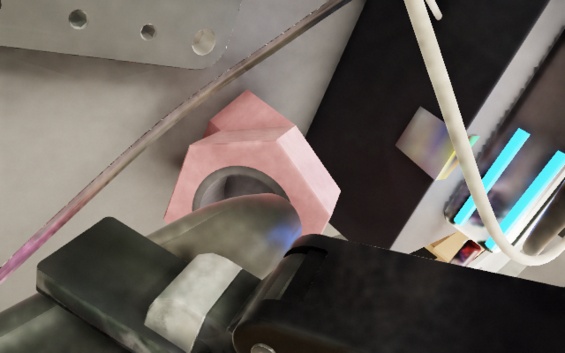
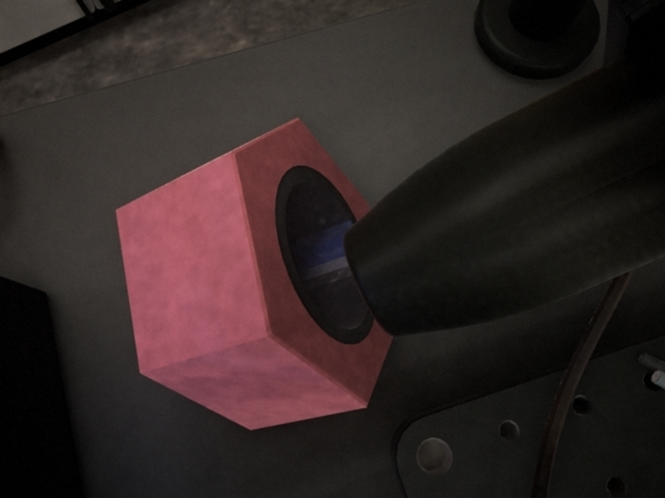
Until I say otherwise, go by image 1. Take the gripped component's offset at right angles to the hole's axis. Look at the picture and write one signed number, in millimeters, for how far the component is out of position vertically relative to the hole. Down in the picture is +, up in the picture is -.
-6.0 mm

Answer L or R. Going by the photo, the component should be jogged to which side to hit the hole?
L

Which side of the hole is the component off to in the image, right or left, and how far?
Right, 19.6 mm

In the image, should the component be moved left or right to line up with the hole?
Left

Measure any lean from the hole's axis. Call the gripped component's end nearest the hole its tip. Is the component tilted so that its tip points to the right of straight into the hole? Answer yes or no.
yes

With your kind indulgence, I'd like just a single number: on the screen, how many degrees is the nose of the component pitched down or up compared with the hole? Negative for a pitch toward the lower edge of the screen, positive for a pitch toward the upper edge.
+3.4°
